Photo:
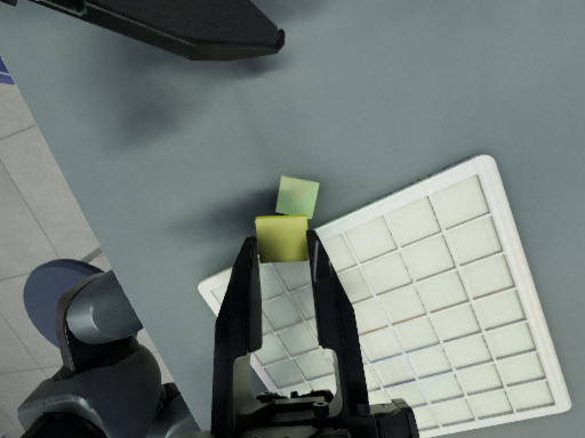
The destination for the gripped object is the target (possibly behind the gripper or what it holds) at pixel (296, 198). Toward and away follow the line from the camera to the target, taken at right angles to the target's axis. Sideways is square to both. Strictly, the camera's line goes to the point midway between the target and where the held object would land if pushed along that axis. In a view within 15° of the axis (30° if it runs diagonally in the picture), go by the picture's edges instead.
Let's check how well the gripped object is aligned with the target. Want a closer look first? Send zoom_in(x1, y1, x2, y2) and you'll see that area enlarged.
zoom_in(220, 140, 360, 280)
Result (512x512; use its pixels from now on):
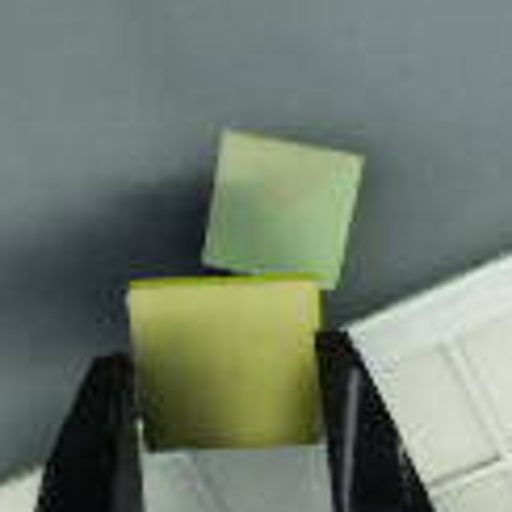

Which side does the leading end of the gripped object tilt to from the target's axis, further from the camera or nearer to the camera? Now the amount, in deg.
Unclear from this view: probably between 16° nearer and 14° further. A closer look or another angle would help.

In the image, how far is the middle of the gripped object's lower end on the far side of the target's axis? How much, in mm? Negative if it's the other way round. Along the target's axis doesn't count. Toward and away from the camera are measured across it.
+13

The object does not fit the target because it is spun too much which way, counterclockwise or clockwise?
counterclockwise

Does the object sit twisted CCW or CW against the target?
It sits twisted 12° CCW.

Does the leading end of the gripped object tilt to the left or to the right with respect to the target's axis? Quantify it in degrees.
Hard to tell from this view: probably between 23° left and 6° right. A closer look or another angle would help.

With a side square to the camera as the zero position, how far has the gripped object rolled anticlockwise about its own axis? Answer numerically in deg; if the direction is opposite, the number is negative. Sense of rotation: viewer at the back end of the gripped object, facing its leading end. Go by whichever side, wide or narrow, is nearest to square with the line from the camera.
+5

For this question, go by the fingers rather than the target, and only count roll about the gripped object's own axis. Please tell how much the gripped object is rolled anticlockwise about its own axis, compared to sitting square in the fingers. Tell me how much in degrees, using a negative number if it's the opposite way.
-2

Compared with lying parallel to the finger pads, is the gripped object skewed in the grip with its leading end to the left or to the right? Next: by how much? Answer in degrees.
Can't tell exactly from this view: probably between 37° left and 8° right. A closer look or another angle would help.
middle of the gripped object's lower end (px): (228, 360)
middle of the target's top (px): (280, 212)

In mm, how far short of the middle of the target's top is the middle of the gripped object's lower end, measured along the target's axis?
Can't tell exactly when looking along the axis: roughly 30 to 48 mm. A look from the side would help.
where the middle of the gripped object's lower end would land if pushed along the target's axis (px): (264, 275)
